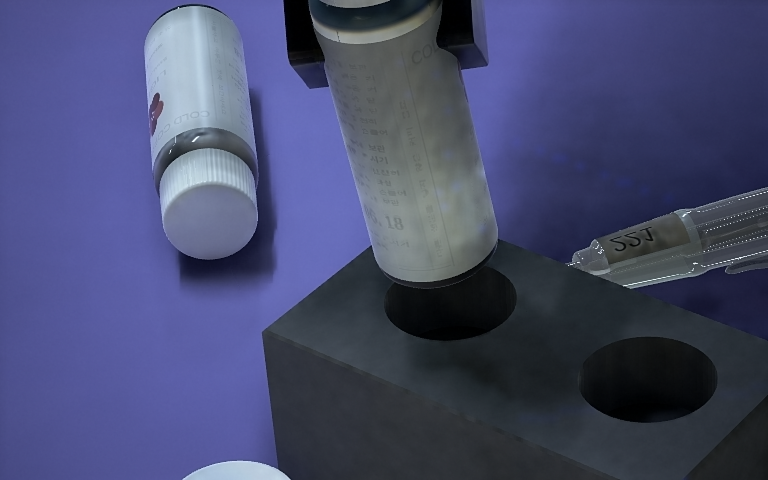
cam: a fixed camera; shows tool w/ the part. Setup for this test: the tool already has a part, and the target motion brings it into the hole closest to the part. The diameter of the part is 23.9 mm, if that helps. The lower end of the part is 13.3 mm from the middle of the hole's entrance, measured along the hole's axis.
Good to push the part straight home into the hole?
No. Tilt the part's rear end 7.7 degrees right and 3.1 degrees away from the camera, pivoting on its lower end. Move the part 1.5 mm right and 2.6 mm away from the camera. Then guide it straight in.
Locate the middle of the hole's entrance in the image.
[450, 300]
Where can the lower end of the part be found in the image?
[438, 252]
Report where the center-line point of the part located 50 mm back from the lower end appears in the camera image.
[385, 38]
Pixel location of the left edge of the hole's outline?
[383, 305]
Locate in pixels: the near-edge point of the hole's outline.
[453, 340]
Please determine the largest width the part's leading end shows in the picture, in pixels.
123 px
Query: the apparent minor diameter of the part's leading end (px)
75 px
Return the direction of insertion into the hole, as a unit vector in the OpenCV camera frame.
[0.07, 0.82, 0.57]
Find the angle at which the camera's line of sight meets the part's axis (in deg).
52.1 degrees
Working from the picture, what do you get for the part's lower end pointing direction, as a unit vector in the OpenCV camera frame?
[0.20, 0.77, 0.61]
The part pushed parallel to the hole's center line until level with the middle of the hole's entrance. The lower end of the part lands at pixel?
[443, 308]
